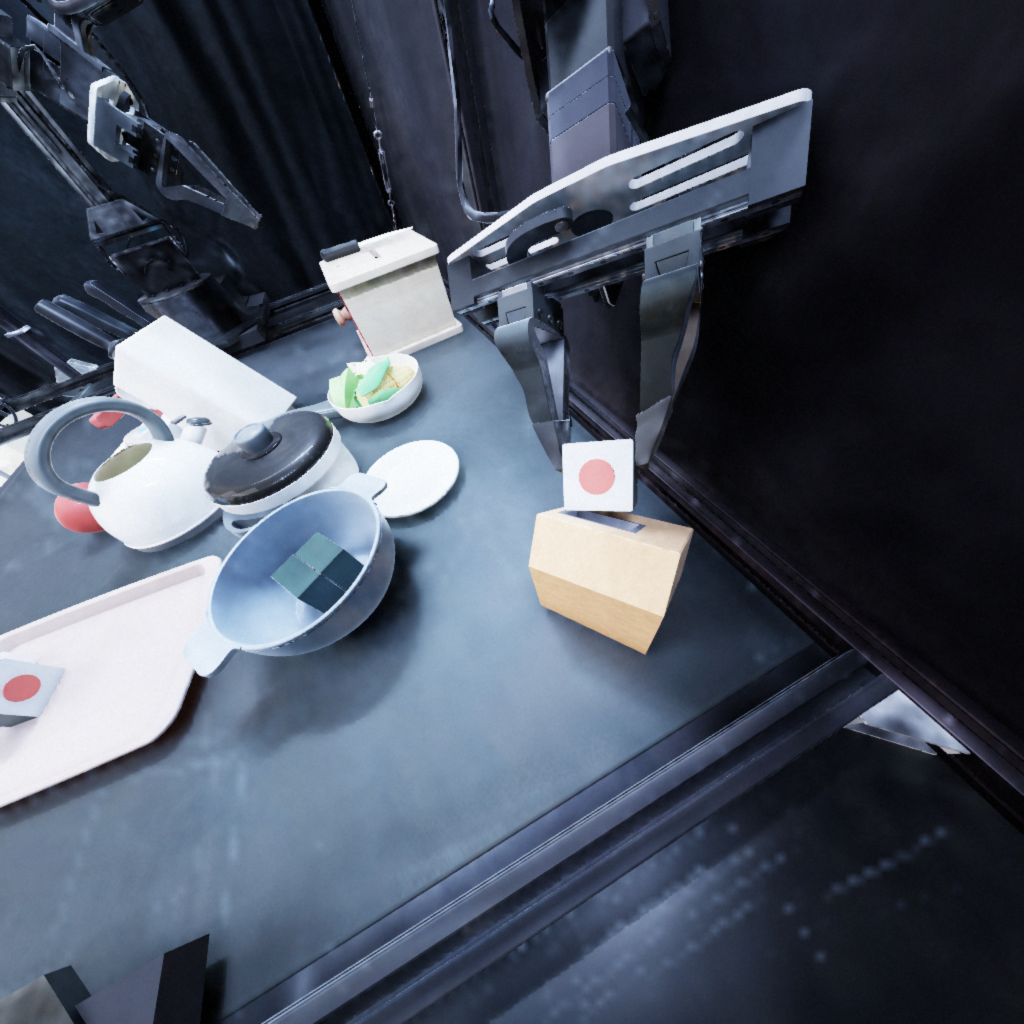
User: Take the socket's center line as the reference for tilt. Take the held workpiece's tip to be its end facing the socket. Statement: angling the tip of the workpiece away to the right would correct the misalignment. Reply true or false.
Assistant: false

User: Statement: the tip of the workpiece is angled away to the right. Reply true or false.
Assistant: true

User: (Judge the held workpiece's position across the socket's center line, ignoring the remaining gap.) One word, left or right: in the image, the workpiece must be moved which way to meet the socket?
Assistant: right

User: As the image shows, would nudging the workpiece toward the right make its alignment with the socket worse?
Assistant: No

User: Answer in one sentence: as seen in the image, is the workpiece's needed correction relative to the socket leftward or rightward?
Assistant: Its needed correction is rightward.
